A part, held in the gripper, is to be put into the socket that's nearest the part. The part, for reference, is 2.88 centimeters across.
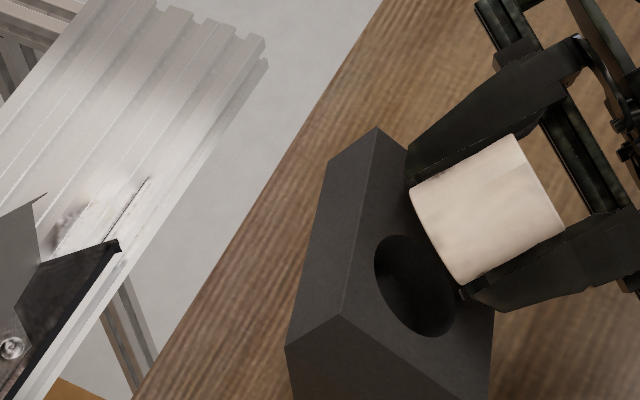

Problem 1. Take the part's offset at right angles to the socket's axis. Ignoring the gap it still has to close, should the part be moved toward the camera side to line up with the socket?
Yes

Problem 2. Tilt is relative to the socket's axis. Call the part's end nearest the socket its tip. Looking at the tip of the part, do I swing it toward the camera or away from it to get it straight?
Away

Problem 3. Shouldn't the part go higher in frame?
No

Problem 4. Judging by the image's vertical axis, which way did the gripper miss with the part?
Up

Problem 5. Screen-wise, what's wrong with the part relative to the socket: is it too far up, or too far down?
It's too far up on the screen.
